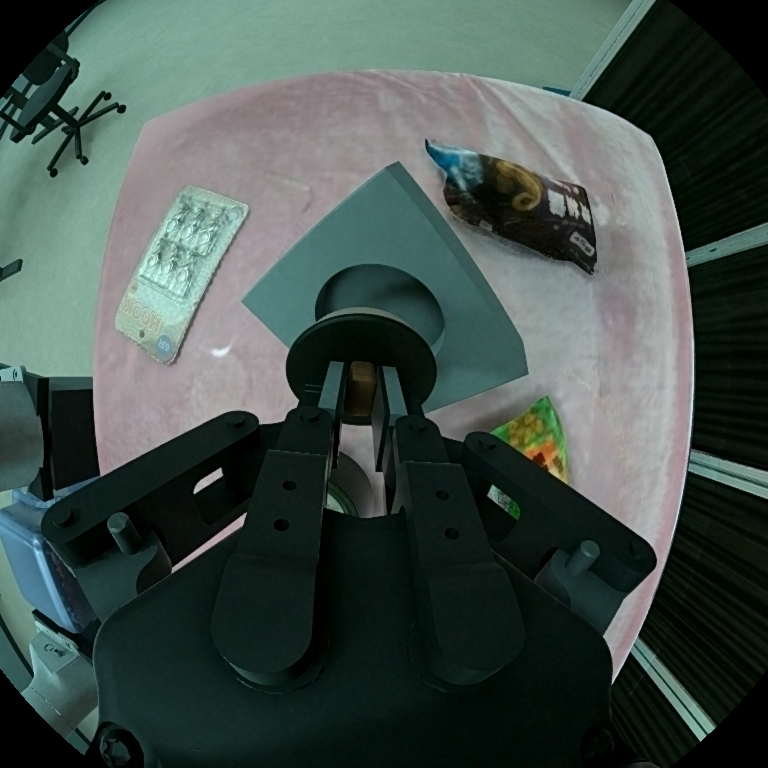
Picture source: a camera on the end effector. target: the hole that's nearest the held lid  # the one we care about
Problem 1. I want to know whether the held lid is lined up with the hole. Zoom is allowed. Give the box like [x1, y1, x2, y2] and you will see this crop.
[260, 180, 540, 460]
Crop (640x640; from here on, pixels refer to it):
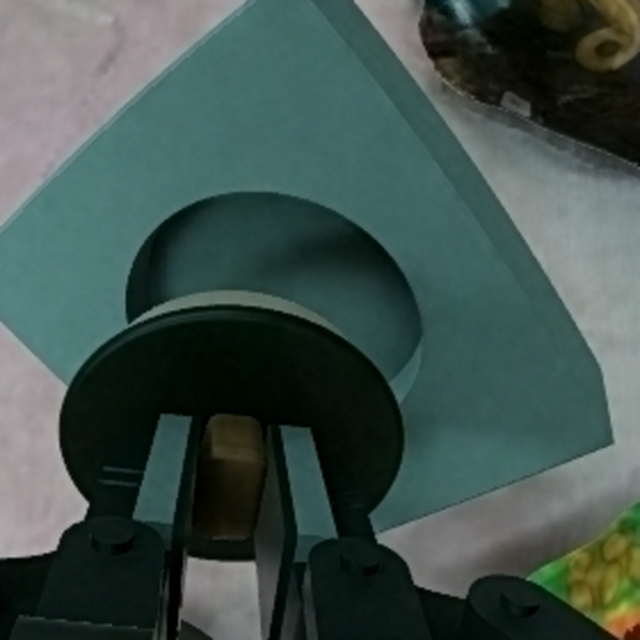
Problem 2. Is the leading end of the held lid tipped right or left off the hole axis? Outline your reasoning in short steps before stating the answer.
Leading end at [233, 405]
20 mm back along its center line: [228, 484]
If it were straight, that would be at [201, 480]
The difference has a component of 26.8 px right
At about 5.99 px/mm, that's 26.8 / 5.99 = 4.5 mm
Its rear end leans asin(4.5 / 20) = 13° that way, so its leading end points left
=> Left
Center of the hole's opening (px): [268, 333]
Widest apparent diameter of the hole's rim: 305 px
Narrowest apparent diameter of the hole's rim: 246 px
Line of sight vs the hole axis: 36°
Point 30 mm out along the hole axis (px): [230, 422]
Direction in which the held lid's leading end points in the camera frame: [-0.01, -0.72, 0.70]
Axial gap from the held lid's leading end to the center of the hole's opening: 26.5 mm
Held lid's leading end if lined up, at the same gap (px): [235, 410]
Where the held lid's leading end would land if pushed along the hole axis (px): [266, 328]
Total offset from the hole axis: 1.2 mm
